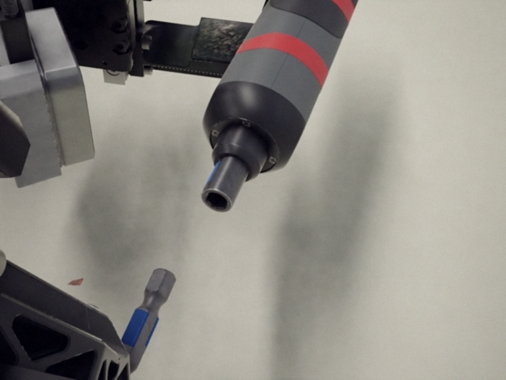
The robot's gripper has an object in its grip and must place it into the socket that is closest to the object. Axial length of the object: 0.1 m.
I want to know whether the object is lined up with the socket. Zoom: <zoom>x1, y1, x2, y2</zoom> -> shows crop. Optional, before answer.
<zoom>20, 80, 300, 360</zoom>
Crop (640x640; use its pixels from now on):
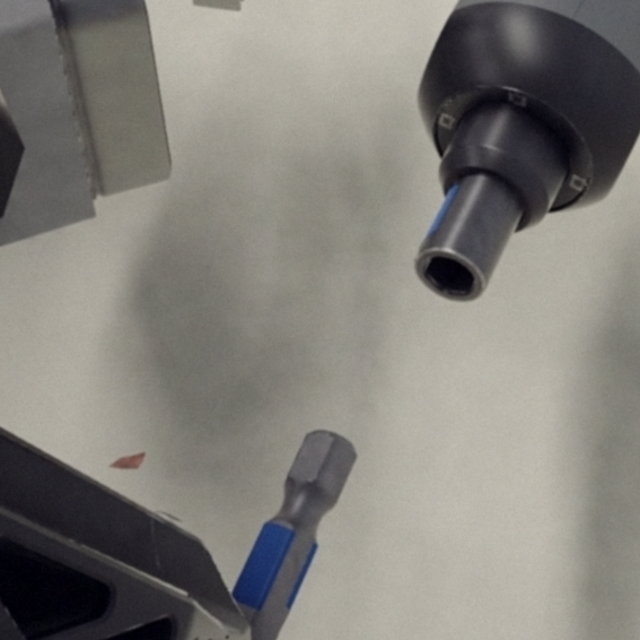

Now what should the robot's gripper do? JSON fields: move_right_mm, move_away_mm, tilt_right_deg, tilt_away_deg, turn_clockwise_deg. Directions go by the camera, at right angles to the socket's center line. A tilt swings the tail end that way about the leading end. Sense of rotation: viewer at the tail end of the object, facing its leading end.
{"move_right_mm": 3.4, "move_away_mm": 5.1, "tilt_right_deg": -3, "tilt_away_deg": -3, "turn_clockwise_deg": 0}
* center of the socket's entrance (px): (449, 276)
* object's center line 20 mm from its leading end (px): (262, 598)
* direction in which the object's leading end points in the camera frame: [0.30, -0.76, 0.58]
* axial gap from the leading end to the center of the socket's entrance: 32.5 mm
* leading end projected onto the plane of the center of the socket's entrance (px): (436, 243)
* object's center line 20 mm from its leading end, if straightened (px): (256, 590)
